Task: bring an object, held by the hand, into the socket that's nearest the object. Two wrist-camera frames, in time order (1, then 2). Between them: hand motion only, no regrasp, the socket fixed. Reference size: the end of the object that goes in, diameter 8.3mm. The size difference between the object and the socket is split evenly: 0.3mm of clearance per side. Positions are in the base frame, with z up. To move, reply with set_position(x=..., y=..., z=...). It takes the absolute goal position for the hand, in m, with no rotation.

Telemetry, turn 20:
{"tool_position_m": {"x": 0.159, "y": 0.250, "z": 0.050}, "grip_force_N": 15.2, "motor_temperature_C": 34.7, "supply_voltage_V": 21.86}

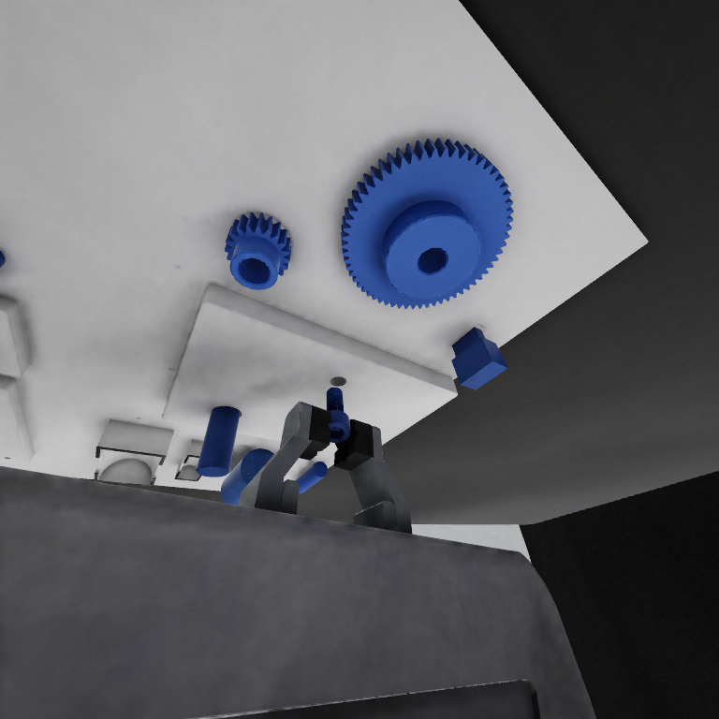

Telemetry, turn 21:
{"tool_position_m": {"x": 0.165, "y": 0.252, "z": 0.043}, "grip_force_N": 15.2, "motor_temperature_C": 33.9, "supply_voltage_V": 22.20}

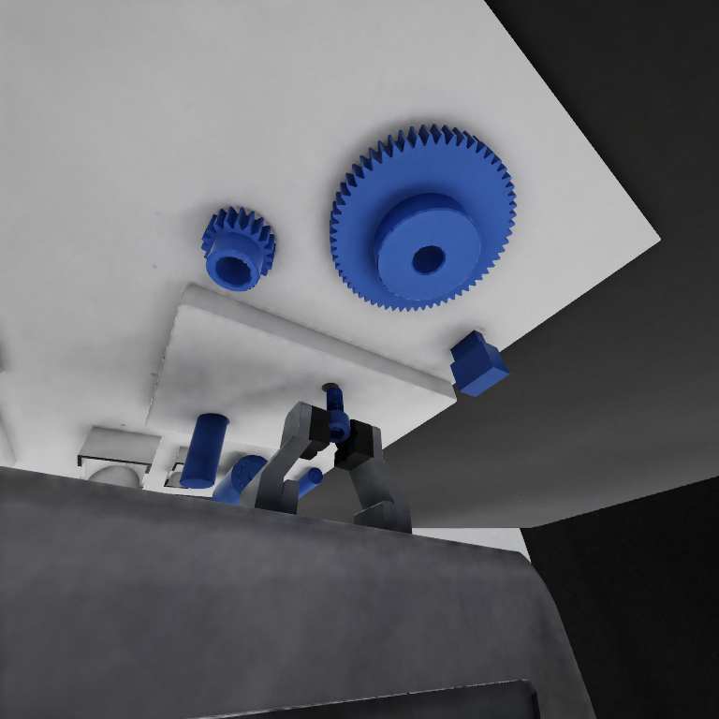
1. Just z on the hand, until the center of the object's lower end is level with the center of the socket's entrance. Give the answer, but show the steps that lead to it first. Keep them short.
Now at {"x": 0.165, "y": 0.252, "z": 0.043}
Move by {"x": 0.000, "y": 0.000, "z": -0.003}
x: 0.165 + 0.000 = 0.165
y: 0.252 + 0.000 = 0.252
z: 0.043 - 0.003 = 0.040
Answer: set_position(x=0.165, y=0.252, z=0.040)

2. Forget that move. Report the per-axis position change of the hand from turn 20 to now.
{"x": 0.006, "y": 0.002, "z": -0.007}

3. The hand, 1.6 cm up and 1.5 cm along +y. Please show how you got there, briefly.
Now at {"x": 0.165, "y": 0.252, "z": 0.043}
Move by {"x": 0.000, "y": 0.015, "z": 0.016}
x: 0.165 + 0.000 = 0.165
y: 0.252 + 0.015 = 0.267
z: 0.043 + 0.016 = 0.059
Answer: set_position(x=0.165, y=0.267, z=0.059)
